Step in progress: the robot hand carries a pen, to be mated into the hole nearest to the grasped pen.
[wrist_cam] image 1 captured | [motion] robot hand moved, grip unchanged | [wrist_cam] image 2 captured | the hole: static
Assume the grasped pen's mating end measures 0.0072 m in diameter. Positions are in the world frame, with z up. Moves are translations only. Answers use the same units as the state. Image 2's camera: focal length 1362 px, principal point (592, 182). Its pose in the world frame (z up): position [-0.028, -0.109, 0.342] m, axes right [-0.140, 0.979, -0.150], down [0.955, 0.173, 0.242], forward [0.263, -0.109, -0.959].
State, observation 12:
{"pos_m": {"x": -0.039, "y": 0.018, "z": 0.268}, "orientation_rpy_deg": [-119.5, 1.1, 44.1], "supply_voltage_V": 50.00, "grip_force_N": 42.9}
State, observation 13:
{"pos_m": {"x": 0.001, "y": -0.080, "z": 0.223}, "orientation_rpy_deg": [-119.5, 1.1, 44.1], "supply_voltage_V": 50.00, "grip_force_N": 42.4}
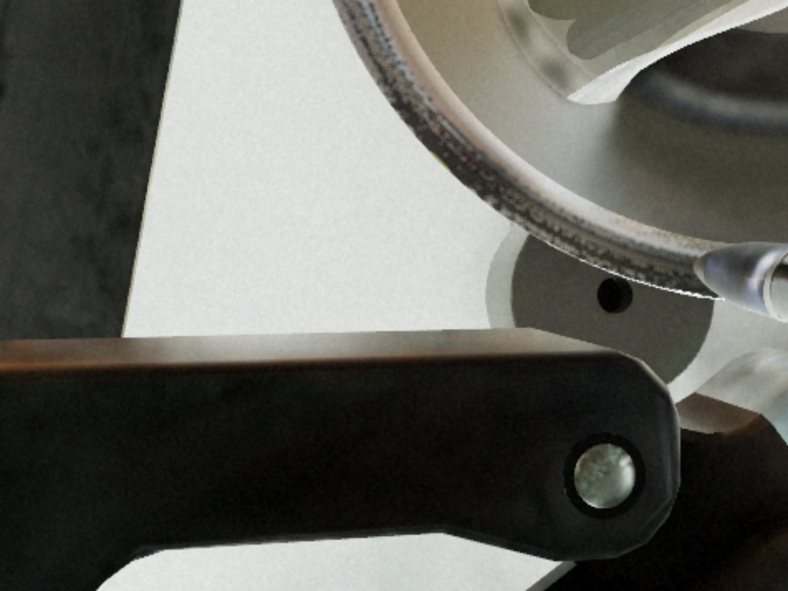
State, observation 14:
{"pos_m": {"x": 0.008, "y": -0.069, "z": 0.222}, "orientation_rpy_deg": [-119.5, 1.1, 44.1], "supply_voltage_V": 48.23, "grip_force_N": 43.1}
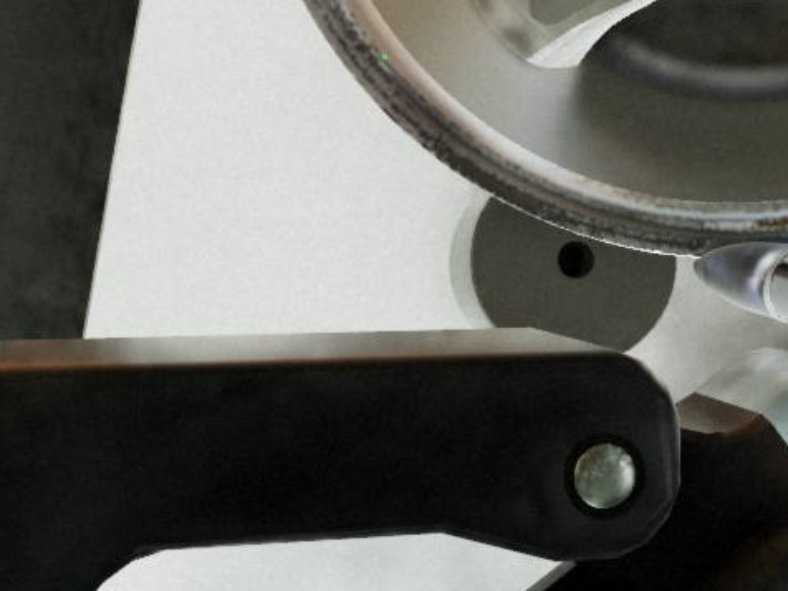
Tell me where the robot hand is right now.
{"x": 0.008, "y": -0.069, "z": 0.222}
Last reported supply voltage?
48.23 V
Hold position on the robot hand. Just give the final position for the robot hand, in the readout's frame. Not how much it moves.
{"x": 0.008, "y": -0.069, "z": 0.222}
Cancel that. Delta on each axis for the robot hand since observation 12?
{"x": 0.047, "y": -0.087, "z": -0.046}
